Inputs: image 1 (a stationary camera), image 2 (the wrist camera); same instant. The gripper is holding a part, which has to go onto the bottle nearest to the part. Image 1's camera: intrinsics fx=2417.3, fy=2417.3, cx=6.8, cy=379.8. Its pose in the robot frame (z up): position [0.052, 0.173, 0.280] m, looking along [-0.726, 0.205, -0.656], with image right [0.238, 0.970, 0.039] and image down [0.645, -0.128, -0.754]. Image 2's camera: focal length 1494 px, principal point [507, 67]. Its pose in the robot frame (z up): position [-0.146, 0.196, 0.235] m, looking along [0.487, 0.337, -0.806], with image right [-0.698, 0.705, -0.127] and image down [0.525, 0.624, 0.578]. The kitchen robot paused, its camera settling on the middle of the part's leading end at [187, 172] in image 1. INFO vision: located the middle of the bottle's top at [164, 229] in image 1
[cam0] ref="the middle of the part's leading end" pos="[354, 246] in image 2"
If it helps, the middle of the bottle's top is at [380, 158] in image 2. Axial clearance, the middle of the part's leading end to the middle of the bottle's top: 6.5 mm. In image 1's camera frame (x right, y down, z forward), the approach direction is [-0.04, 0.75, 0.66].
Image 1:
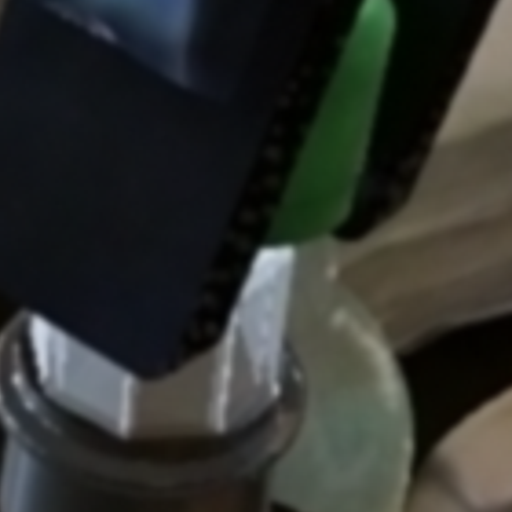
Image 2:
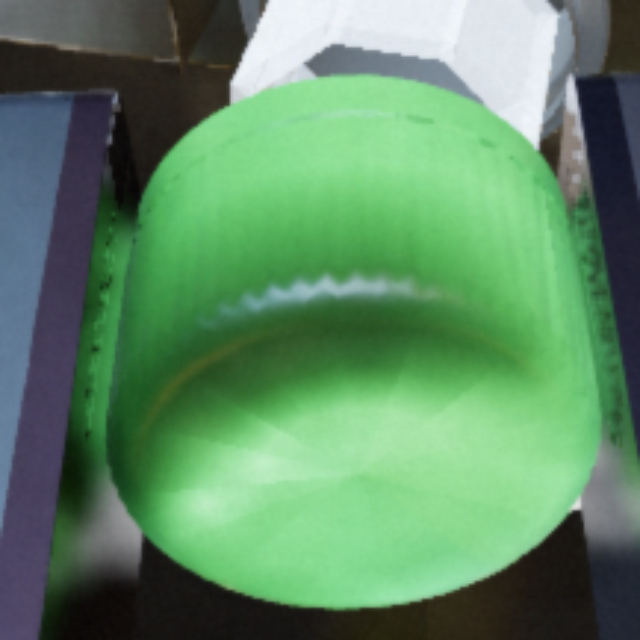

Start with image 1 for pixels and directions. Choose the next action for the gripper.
Swing the part's back end 5 degrees left and 11 degrees toward the camera, pivoting on its leading end. Shift the part 1.3 mm left. Then guide it straight on.
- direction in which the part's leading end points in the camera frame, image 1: [-0.15, 0.85, 0.50]
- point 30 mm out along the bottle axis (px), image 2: [254, 563]
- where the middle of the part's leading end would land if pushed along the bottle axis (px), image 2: [376, 177]
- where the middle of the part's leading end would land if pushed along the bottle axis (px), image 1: [180, 238]

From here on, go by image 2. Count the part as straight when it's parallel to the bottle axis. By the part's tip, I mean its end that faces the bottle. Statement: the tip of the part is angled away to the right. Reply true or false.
false
